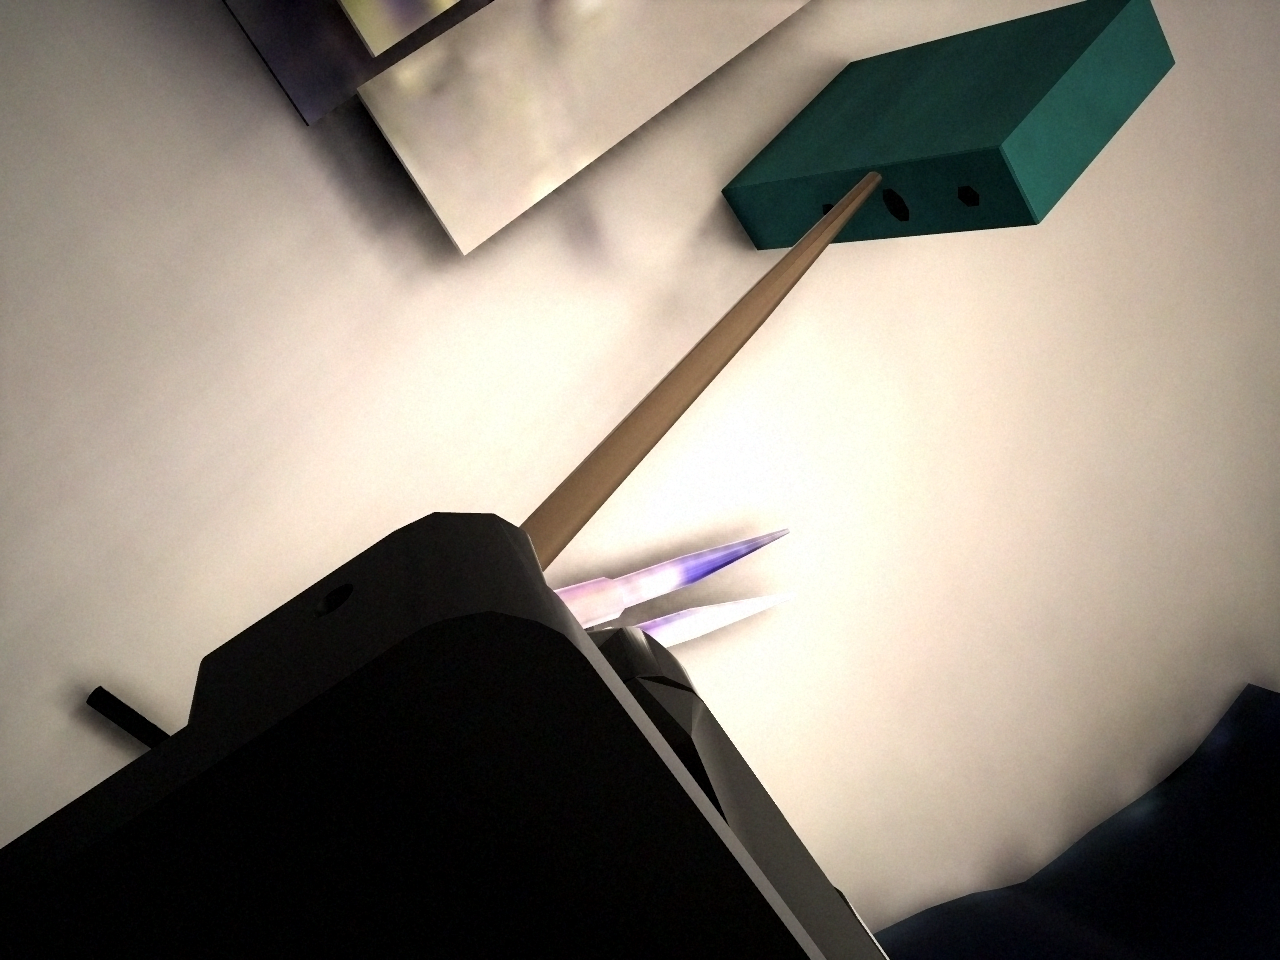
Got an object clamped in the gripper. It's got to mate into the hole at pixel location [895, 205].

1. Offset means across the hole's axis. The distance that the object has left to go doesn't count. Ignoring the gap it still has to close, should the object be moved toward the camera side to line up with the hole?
No
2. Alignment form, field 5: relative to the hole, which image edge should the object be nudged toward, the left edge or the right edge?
Right edge
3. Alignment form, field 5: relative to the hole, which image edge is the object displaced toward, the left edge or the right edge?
Left edge
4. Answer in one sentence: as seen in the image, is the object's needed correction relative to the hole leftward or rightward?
Its needed correction is rightward.
